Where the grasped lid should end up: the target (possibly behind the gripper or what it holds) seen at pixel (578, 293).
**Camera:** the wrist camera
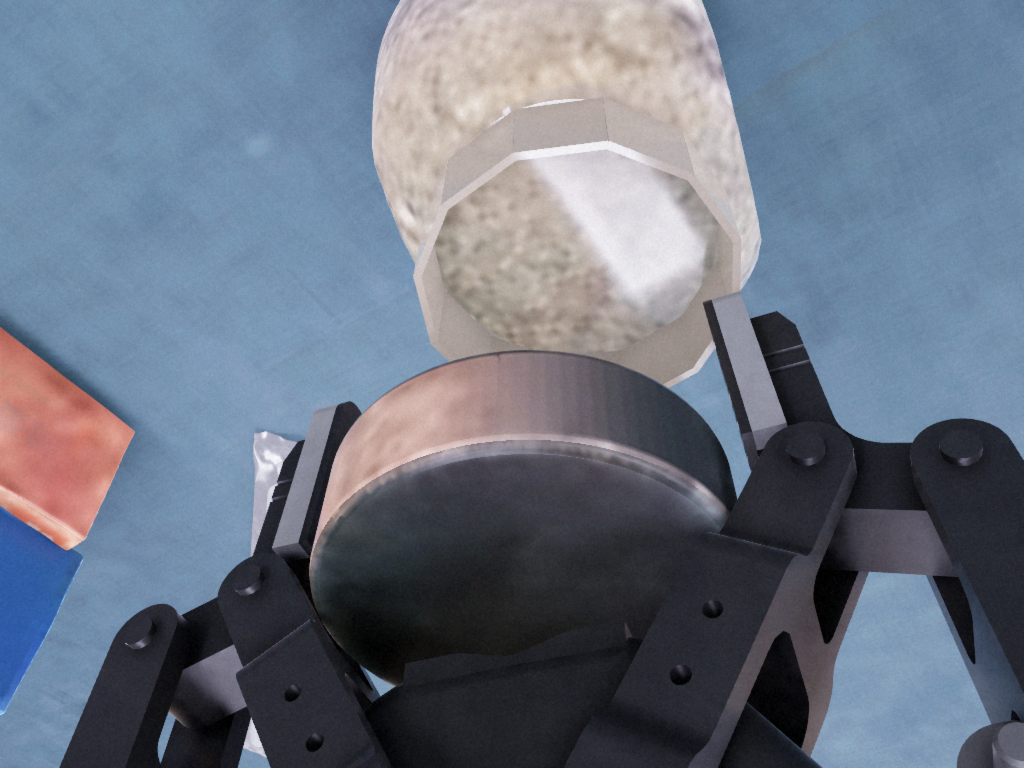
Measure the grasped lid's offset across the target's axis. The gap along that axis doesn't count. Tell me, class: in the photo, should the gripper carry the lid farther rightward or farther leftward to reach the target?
It should carry it farther rightward.
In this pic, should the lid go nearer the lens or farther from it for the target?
Nearer
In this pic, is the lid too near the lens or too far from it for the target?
Too far
